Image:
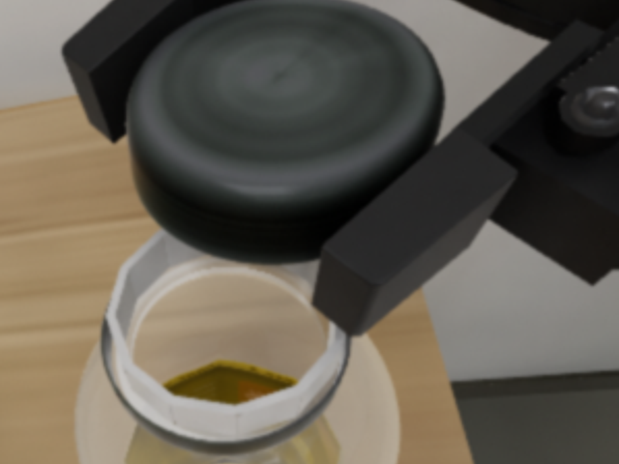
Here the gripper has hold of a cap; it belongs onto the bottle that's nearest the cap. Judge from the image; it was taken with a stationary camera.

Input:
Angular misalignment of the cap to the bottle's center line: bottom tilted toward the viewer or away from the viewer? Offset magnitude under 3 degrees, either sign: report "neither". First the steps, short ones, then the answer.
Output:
If it were straight, the cap would be seen about 46° from end-on
It's seen about 47° from end-on
Its rear end leans 47 - 46 = 1° away from the viewer, so its bottom points toward the viewer
=> neither

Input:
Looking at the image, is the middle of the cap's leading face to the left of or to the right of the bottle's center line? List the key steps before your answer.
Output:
Bottom at (269, 154), bottle at (223, 302)
Gap along the axis ≈ 8.7 mm
Pushed straight on, it lands at (266, 194)
Its miss has a component of 40.4 px to the right
Scale that way ≈ 6.59 px/mm
Offset = 40.4 / 6.59 = 6.1 mm
=> Right

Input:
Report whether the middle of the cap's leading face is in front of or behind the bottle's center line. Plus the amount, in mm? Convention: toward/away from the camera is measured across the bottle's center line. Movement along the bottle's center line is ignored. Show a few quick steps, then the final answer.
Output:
Bottom at (269, 154), bottle at (223, 302)
Gap along the axis ≈ 8.7 mm
Pushed straight on, it lands at (266, 194)
Its miss has a component of 107.0 px away from the viewer
Scale that way ≈ 5.16 px/mm
Offset = 107.0 / 5.16 = 20.7 mm
=> Behind, 20.7 mm
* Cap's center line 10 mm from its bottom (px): (276, 95)
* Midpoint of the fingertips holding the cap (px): (208, 176)
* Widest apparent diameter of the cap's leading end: 290 px
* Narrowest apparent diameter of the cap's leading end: 204 px
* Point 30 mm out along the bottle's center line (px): (217, 145)
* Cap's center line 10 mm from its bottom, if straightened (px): (273, 96)
